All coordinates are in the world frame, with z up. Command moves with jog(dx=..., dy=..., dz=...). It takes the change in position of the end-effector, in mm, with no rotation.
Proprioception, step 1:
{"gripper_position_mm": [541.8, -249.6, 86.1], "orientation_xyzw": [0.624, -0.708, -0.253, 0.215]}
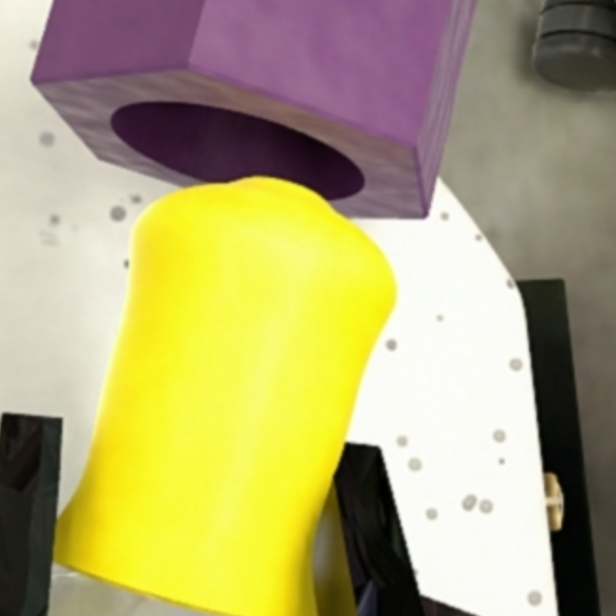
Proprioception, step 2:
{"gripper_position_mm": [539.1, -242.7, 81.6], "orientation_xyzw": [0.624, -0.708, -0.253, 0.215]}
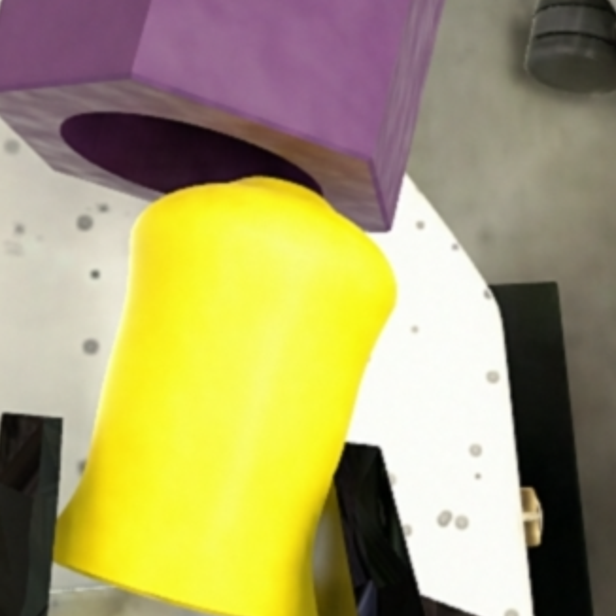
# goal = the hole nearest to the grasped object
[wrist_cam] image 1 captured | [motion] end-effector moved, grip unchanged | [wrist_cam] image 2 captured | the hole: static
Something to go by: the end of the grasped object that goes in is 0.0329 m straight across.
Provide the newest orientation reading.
[0.624, -0.708, -0.253, 0.215]
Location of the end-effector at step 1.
[541.8, -249.6, 86.1]
